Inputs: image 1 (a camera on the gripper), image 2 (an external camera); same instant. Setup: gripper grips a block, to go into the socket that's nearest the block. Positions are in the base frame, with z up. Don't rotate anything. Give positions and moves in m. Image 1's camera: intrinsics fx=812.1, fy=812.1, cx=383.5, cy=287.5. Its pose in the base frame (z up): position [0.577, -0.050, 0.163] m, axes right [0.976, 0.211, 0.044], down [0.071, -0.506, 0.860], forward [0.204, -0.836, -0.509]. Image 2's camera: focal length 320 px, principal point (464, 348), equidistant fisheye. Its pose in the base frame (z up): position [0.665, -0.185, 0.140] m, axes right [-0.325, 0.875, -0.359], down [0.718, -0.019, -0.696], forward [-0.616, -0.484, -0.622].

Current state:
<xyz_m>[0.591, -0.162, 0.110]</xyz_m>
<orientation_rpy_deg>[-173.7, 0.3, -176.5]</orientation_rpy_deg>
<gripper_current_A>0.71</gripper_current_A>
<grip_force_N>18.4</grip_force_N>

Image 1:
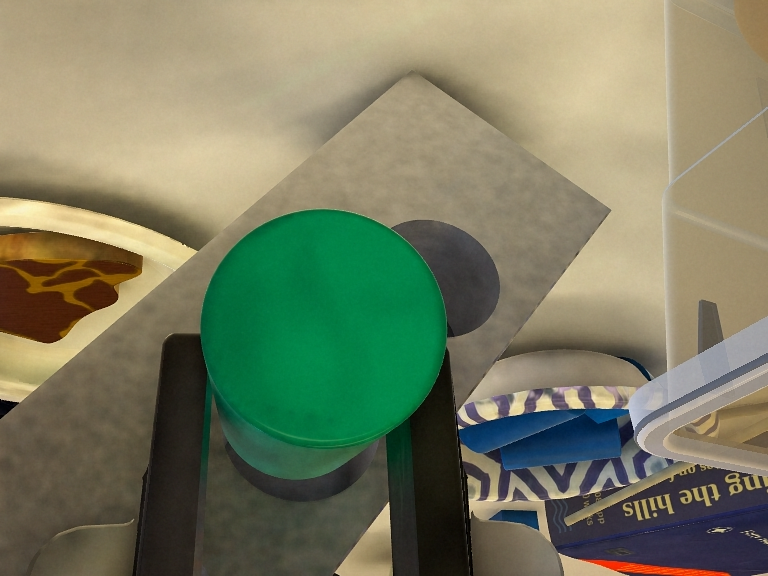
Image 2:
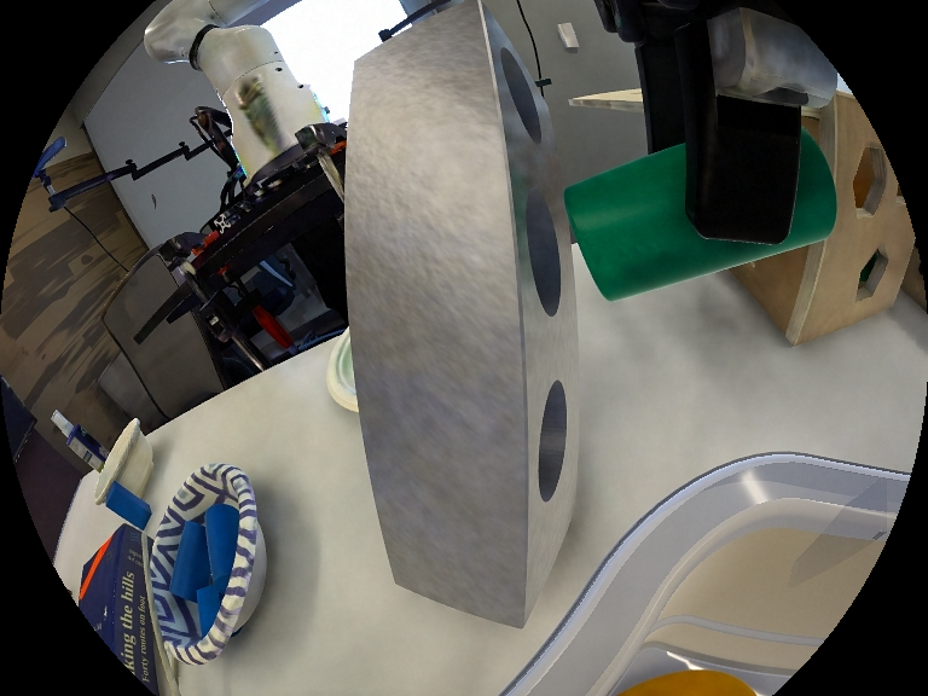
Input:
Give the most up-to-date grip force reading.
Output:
18.4 N

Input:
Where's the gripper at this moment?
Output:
[0.591, -0.162, 0.110]
